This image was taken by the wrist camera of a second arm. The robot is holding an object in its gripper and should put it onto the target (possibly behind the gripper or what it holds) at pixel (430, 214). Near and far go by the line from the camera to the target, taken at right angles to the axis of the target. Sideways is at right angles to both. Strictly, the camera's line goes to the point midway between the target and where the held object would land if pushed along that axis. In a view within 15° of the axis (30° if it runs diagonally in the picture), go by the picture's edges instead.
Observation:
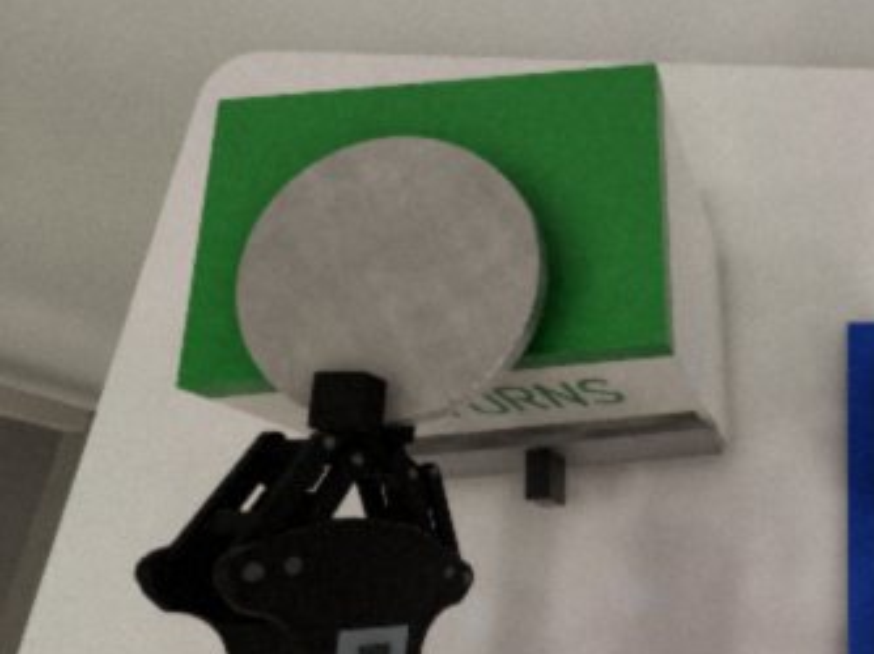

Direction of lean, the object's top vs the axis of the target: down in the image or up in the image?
down
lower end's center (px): (400,284)
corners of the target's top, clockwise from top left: (216,98), (656,61), (667,343), (173,388)
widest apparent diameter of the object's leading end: 304 px
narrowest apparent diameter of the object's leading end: 267 px
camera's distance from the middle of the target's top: 28.3 cm
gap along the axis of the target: 7 mm
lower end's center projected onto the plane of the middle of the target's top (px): (415,295)
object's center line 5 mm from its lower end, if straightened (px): (389,275)
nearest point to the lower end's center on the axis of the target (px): (417,200)
